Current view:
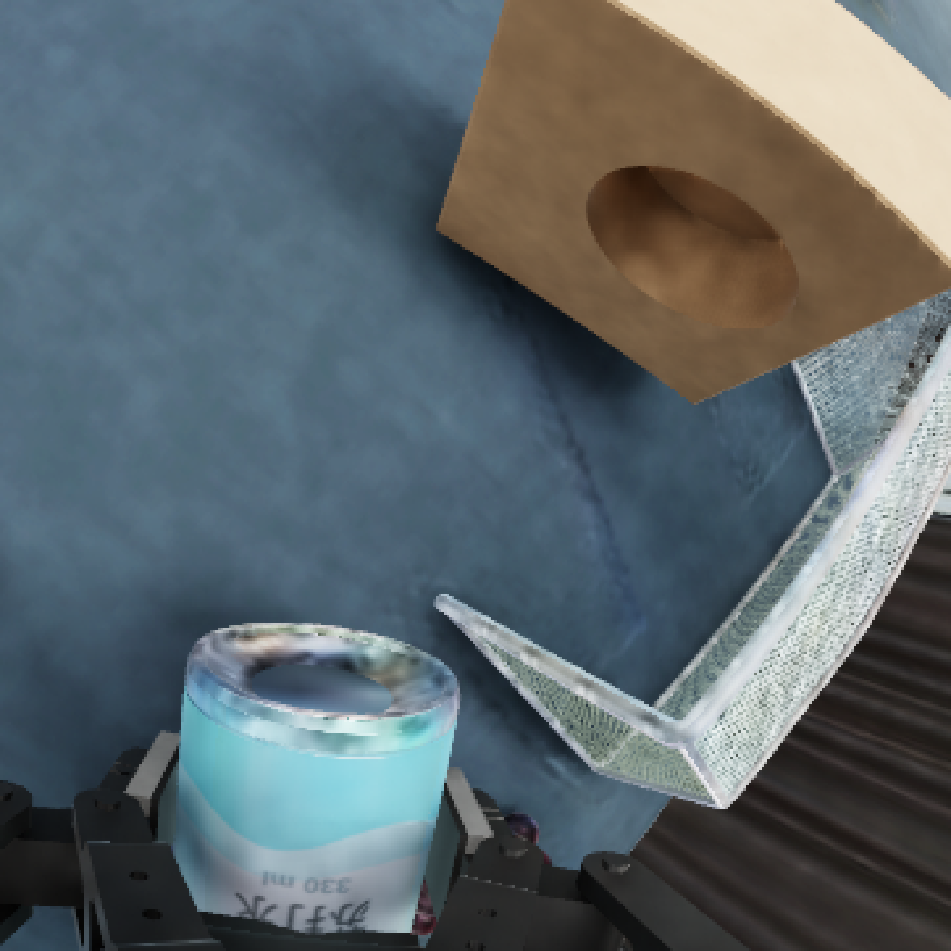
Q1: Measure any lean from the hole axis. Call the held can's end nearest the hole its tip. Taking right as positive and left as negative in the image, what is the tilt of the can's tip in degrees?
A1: -24°
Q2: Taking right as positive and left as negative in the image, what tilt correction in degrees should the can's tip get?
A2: 24°
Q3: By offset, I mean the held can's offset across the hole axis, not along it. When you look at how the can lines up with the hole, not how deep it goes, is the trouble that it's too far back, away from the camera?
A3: No
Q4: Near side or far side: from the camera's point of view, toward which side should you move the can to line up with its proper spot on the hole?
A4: Far side
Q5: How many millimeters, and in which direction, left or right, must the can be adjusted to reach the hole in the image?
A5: 21.1 mm, right
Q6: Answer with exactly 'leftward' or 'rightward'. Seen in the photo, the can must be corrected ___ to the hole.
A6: rightward
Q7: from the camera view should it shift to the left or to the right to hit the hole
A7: to the right
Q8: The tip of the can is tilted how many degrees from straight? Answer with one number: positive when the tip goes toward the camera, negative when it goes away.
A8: +15°
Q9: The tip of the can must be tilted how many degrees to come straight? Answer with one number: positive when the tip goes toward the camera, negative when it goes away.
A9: -15°
